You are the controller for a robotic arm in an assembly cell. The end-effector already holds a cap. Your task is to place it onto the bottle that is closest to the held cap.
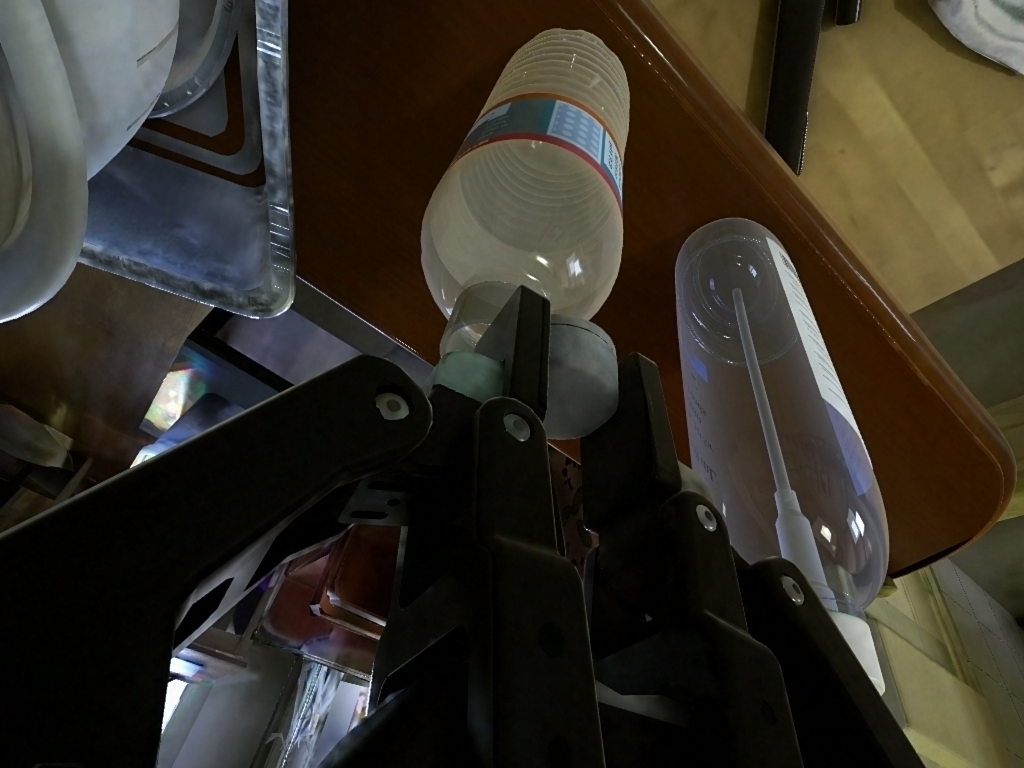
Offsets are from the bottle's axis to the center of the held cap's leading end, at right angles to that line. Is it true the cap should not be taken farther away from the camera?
No
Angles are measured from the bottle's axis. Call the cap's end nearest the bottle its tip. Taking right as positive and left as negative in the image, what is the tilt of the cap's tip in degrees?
-4°
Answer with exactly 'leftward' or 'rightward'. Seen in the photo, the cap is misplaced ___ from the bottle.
rightward
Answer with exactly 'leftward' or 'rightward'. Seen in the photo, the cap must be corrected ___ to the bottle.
leftward
